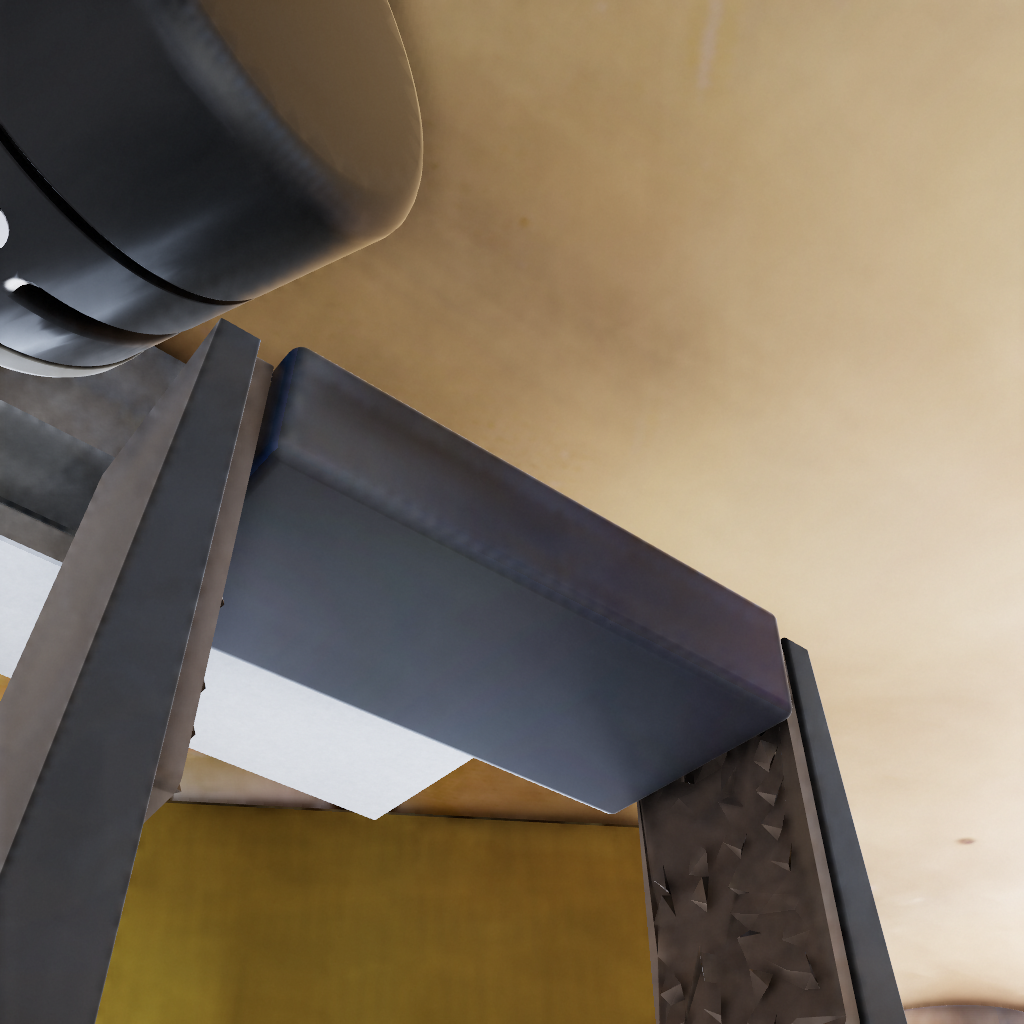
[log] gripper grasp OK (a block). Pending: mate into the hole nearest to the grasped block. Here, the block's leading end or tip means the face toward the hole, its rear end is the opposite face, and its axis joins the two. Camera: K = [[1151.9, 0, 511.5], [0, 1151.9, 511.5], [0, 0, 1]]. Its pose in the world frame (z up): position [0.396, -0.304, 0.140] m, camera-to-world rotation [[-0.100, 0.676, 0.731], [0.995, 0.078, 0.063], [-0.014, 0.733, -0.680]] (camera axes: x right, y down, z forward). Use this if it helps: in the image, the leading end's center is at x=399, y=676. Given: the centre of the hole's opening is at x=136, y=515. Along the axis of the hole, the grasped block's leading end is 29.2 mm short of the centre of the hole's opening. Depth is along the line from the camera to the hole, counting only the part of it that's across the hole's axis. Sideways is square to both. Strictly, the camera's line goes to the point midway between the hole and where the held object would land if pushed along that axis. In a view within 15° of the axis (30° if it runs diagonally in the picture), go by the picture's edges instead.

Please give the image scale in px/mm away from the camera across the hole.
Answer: 5.6

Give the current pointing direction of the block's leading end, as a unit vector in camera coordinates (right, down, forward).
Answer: [-0.62, 0.52, 0.58]

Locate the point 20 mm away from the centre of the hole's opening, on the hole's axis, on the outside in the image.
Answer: x=207, y=435

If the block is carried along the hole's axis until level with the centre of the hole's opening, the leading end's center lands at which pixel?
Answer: x=269, y=772

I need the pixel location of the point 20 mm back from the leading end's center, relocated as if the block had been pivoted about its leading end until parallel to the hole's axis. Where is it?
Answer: x=508, y=595

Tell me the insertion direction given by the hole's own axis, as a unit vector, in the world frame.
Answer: [0.83, -0.56, 0.00]

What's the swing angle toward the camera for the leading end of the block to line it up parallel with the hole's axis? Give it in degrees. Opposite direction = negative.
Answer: 1

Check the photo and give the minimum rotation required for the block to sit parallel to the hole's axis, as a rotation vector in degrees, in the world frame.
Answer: [0, 0, -1]

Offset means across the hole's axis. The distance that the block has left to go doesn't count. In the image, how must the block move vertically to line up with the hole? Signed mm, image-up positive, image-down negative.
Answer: +37 mm
